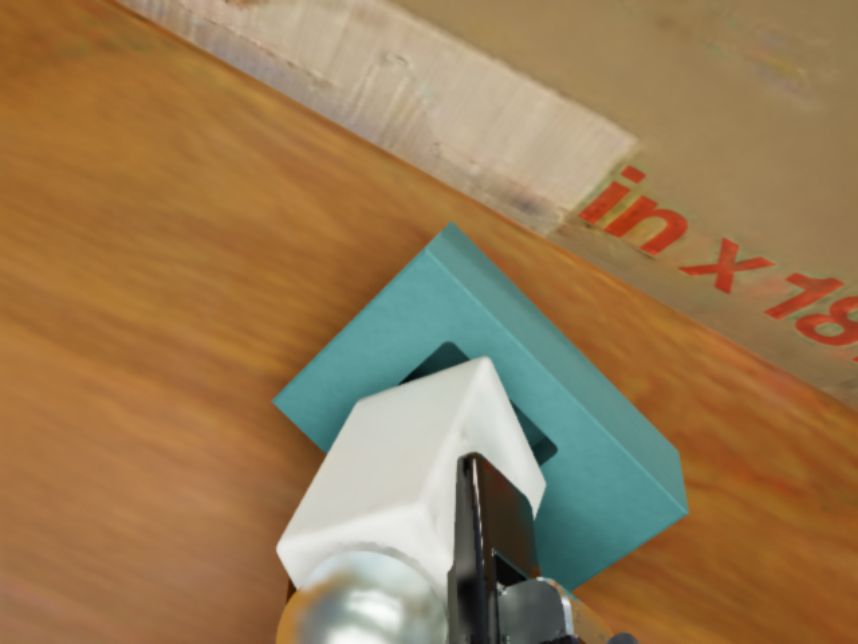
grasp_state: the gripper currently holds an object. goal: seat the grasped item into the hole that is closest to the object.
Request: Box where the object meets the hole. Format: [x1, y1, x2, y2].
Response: [240, 164, 720, 644]
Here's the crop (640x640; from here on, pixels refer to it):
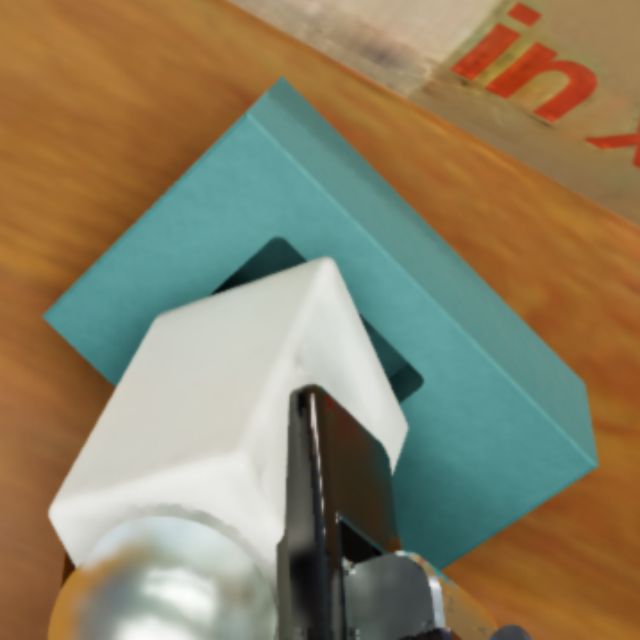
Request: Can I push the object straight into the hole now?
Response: No. Twist the object 21.3° anticlockwise, as seen from its tail end. Then slide it straight in.
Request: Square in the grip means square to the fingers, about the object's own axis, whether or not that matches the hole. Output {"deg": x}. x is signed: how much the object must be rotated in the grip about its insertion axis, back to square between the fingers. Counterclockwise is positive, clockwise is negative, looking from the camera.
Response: {"deg": 6.8}
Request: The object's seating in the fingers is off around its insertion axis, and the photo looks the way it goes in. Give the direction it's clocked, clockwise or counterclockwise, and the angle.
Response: clockwise, 6.8°
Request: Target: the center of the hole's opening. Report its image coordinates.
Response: [280, 369]
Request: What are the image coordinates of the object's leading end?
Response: [281, 370]
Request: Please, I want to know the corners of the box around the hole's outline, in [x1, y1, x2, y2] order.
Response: [141, 232, 427, 493]
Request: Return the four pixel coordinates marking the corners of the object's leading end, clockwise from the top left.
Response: [154, 313], [332, 251], [411, 429], [234, 478]
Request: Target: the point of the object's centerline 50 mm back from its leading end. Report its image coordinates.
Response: [203, 545]
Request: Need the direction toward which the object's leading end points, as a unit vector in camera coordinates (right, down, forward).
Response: [0.23, -0.31, 0.92]
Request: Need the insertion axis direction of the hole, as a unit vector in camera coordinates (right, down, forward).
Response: [0.22, -0.32, 0.92]
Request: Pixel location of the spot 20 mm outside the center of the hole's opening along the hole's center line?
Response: [255, 428]
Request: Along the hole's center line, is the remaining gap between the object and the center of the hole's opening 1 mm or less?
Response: yes
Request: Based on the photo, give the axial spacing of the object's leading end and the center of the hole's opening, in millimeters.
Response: 1 mm
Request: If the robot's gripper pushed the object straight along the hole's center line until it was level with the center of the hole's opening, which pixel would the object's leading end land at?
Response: [281, 369]
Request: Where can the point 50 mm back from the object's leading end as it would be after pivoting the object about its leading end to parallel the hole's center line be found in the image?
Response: [206, 550]
